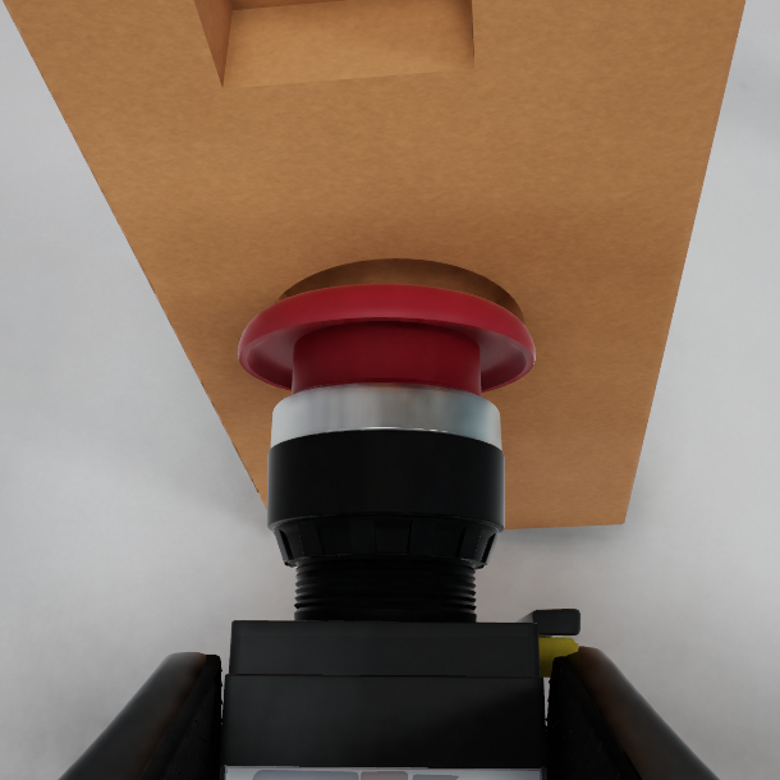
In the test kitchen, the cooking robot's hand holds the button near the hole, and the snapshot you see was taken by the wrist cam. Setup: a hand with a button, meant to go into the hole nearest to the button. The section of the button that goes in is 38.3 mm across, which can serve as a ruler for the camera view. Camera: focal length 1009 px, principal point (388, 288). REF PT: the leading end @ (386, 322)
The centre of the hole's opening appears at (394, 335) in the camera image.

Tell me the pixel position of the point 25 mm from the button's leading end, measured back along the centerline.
(385, 515)
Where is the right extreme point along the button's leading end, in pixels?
(519, 322)
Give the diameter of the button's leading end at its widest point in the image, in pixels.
266 px
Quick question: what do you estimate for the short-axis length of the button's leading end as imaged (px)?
87 px
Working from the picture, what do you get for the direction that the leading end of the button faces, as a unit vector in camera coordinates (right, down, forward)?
[0.01, -0.94, 0.35]
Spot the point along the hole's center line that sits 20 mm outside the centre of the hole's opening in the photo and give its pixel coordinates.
(396, 455)
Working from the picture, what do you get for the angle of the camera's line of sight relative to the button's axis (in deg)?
71°
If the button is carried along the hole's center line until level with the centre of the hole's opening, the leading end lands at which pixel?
(386, 262)
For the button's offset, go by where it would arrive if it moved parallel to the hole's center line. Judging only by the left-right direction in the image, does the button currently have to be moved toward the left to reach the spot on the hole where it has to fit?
No
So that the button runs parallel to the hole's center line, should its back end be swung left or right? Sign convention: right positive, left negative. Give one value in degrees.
1
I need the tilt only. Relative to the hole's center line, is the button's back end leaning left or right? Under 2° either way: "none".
none
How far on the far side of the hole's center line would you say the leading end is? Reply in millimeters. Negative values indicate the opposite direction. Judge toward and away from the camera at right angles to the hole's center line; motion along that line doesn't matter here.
-18.9
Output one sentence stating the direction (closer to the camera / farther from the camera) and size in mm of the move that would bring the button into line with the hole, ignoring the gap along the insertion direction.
Move it 18.9 mm farther from the camera.
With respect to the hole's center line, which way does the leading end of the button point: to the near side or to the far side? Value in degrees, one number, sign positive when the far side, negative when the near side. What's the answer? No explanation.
-14
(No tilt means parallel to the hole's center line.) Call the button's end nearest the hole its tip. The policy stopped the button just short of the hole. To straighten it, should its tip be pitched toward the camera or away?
Its tip should be pitched away from the camera.
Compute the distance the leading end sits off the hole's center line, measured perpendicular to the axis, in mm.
18.9 mm
